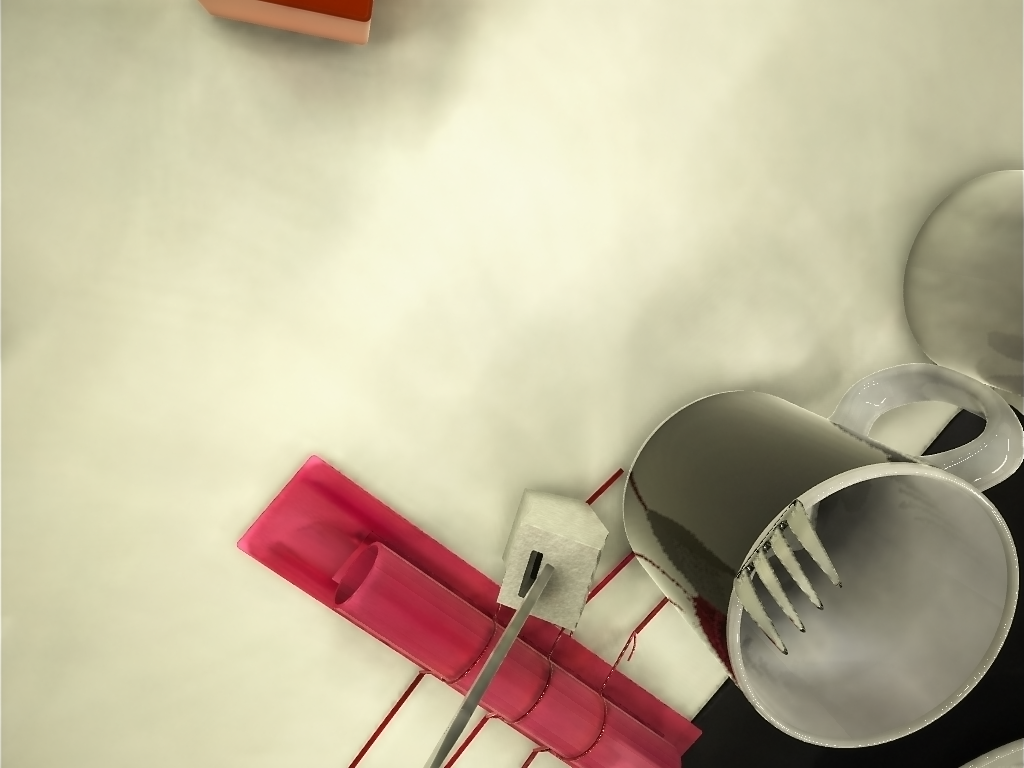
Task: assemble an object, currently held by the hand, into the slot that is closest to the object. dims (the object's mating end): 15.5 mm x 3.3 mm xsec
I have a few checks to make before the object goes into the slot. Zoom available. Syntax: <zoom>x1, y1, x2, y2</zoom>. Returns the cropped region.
<zoom>490, 500, 610, 620</zoom>
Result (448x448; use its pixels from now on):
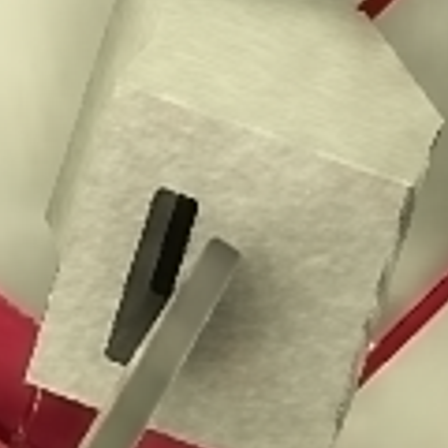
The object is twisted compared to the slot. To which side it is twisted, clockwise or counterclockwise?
Clockwise
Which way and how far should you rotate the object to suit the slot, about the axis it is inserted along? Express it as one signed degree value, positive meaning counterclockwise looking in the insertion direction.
+15.0°
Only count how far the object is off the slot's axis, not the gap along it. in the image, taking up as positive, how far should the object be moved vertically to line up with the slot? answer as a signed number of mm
+1.7 mm
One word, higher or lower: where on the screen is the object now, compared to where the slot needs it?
lower
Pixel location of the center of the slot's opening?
(151, 279)
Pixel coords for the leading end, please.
(189, 302)
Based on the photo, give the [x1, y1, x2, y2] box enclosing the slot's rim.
[102, 184, 201, 374]
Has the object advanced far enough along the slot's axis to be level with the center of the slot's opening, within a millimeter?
Yes
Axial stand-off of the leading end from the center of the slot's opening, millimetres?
0.5 mm
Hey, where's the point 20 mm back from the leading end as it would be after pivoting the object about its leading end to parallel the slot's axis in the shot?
(146, 372)
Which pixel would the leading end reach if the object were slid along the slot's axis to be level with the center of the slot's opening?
(190, 301)
